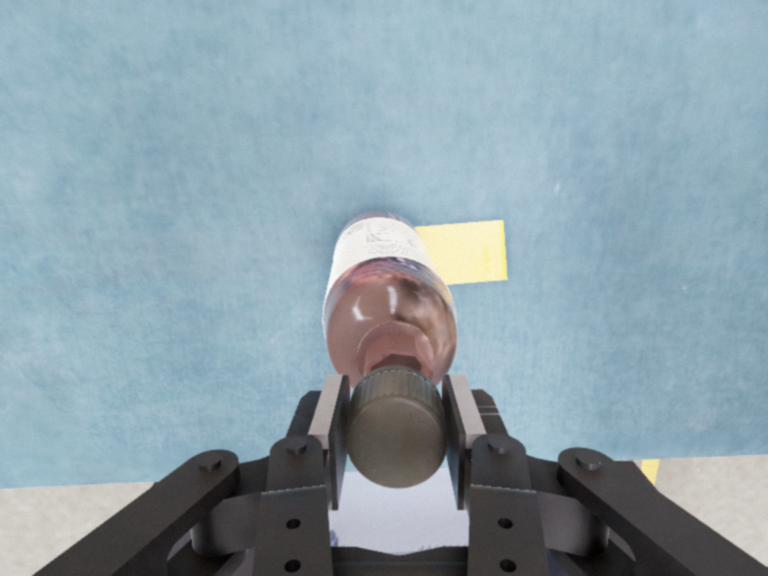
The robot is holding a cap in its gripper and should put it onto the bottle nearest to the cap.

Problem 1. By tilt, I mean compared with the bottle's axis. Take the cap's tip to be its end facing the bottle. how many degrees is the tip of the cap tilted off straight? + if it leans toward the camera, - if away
-2°

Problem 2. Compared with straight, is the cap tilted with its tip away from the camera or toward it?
It's tilted with its tip away from the camera.
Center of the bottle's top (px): (398, 381)
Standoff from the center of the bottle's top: 19.7 mm
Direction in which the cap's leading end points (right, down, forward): [0.02, -0.26, 0.96]

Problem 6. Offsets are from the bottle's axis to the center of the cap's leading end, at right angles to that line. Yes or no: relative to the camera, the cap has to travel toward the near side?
No

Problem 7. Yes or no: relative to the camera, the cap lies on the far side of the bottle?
No
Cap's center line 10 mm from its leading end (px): (396, 426)
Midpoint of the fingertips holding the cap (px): (395, 411)

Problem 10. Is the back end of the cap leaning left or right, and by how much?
Left, 4°
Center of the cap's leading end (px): (396, 409)
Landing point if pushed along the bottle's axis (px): (392, 380)
